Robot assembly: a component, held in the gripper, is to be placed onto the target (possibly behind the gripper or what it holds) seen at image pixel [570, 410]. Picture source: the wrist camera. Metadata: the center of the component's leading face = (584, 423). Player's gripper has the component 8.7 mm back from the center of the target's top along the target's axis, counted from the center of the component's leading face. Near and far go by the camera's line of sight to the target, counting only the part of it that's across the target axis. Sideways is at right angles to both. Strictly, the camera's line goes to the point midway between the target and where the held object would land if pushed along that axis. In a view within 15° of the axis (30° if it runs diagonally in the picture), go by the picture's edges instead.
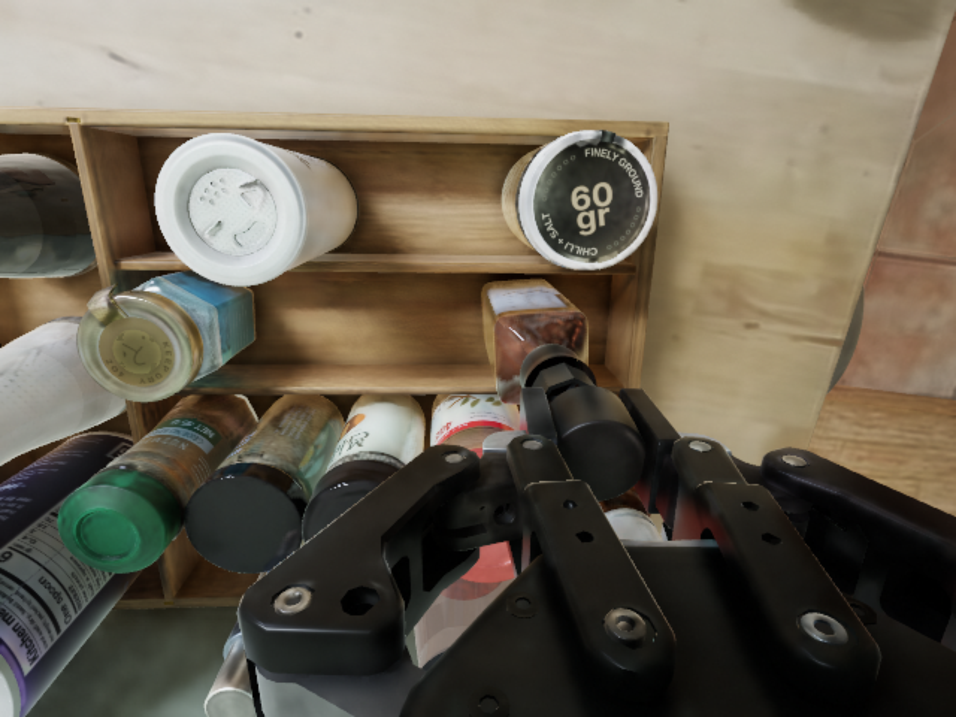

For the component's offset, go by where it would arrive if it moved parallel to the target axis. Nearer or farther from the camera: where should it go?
nearer

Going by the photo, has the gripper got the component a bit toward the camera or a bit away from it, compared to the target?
A bit away from the camera, 2 mm.

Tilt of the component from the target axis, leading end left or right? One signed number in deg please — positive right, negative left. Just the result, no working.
6.8

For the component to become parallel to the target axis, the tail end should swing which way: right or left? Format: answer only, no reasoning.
Right

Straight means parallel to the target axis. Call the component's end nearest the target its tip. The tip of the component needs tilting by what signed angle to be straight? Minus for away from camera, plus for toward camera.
-5.2°

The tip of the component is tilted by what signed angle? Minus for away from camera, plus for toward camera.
+5.2°

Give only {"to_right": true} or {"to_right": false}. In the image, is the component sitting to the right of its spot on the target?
{"to_right": true}

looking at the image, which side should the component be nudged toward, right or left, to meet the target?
left

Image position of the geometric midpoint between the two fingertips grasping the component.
(578, 416)

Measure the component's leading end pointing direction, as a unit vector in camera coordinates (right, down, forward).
[0.00, -0.43, 0.90]

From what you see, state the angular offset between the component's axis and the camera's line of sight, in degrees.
34.1

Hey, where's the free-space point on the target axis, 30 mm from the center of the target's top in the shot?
(595, 454)

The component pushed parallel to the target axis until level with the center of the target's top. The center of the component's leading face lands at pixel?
(577, 412)
